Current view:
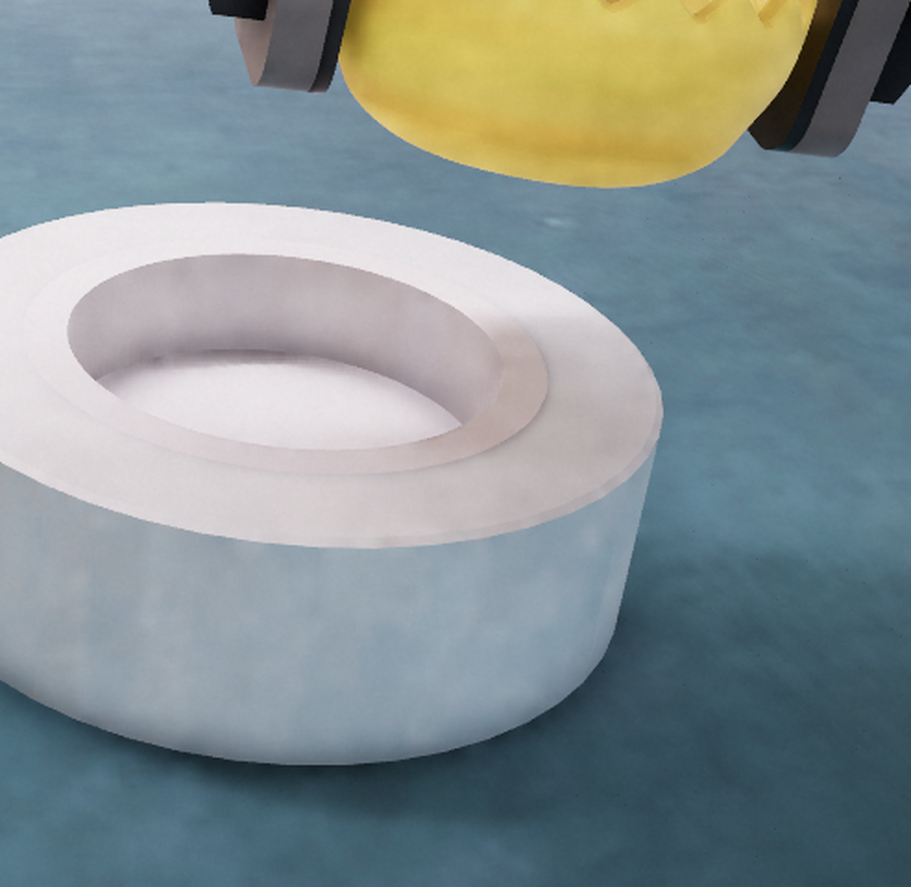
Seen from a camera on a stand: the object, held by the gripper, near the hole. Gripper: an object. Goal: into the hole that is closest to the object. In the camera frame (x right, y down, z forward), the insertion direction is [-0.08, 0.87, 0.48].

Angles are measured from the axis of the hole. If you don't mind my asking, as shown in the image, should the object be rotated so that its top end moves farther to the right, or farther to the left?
Its top end should move 3° farther to the left.
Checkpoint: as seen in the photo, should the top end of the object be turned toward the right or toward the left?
left
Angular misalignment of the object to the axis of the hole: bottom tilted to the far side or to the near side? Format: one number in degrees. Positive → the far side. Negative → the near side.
-8
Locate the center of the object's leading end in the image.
(524, 153)
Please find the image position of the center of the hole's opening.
(285, 341)
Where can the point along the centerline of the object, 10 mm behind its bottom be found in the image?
(545, 54)
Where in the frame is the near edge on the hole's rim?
(258, 444)
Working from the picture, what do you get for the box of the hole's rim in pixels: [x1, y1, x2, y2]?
[68, 253, 502, 449]
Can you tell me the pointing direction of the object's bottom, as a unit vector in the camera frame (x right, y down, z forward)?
[-0.15, 0.92, 0.36]
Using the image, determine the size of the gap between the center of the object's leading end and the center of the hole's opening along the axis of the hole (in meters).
0.0235 m
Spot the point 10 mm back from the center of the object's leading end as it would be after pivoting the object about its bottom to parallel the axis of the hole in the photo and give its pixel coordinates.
(541, 56)
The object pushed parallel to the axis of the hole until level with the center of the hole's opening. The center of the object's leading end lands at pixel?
(487, 363)
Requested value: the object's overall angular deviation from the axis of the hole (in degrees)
8°
